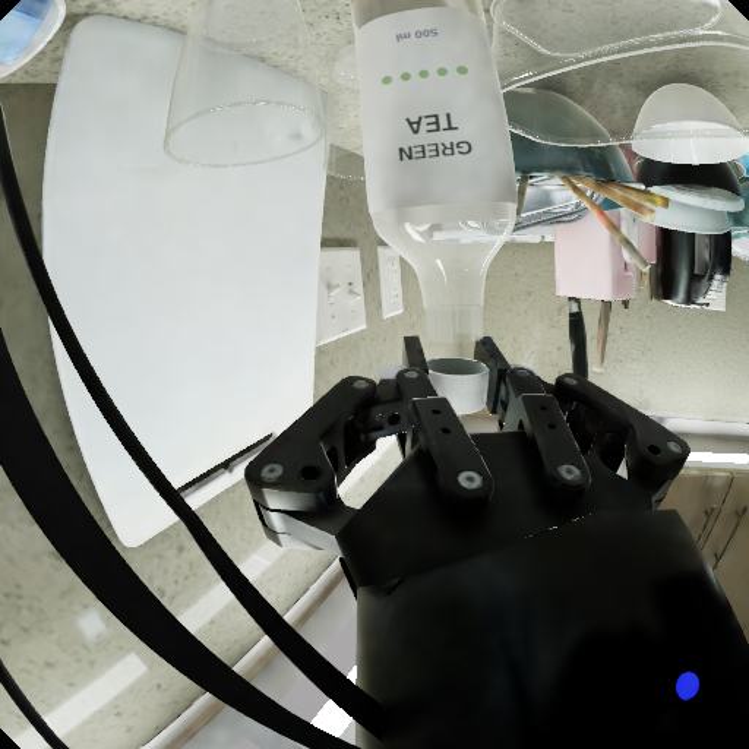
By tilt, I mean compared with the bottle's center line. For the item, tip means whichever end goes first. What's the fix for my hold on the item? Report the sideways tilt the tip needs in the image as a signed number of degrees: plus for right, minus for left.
-4°
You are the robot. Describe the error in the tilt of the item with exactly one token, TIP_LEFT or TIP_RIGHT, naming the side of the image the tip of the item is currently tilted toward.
TIP_RIGHT
